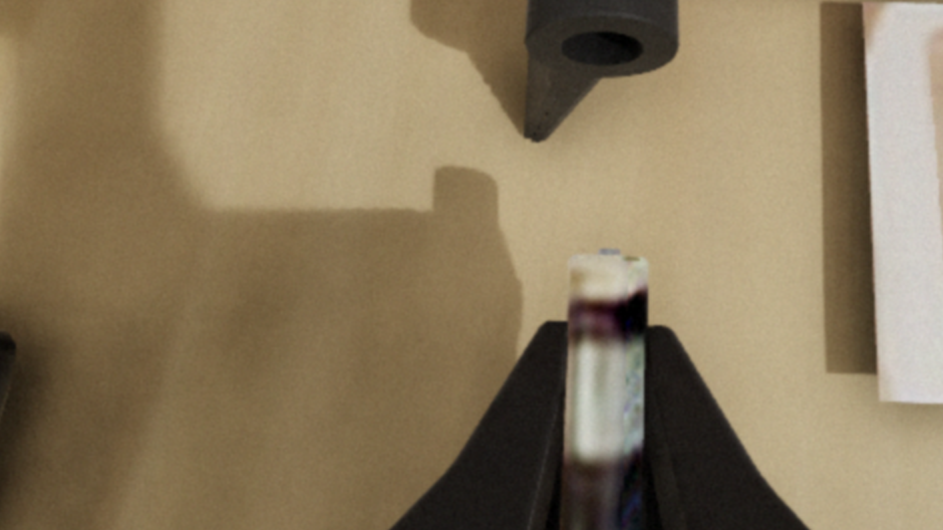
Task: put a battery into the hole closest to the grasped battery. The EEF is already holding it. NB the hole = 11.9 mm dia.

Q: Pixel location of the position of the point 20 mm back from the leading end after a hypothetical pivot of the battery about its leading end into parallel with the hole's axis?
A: (606, 417)
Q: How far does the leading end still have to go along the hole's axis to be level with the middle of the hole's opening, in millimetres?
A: 28.5 mm
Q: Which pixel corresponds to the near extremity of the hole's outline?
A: (601, 31)
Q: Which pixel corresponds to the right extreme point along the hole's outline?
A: (644, 50)
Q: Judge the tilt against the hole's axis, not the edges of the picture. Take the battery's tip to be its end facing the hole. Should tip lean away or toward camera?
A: away
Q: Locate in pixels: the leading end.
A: (609, 249)
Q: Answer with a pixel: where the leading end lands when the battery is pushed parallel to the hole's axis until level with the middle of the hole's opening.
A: (612, 48)
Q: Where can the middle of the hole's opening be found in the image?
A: (601, 49)
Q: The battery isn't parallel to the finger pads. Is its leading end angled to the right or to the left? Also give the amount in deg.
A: 0.1 degrees left
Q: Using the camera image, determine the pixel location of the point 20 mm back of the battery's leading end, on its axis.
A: (604, 416)
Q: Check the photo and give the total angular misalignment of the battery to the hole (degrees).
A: 7.7
